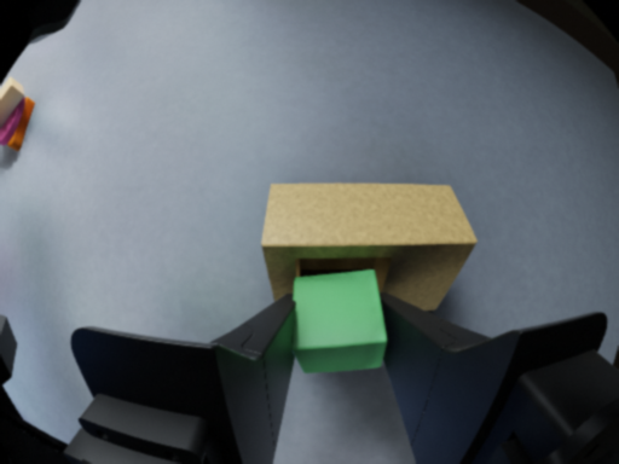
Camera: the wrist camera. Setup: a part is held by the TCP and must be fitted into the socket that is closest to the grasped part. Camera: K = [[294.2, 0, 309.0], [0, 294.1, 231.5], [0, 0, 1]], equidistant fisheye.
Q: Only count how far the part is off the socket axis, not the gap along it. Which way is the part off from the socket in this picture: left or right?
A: left

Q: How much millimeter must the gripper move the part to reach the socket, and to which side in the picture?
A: 2 mm to the right

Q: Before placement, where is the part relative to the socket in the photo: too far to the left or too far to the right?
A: It's too far to the left.

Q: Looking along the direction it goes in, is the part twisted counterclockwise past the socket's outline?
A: Yes.

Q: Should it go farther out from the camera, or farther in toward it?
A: Farther in toward the camera, 2 mm.

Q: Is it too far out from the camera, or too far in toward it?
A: Too far out from the camera, 2 mm.
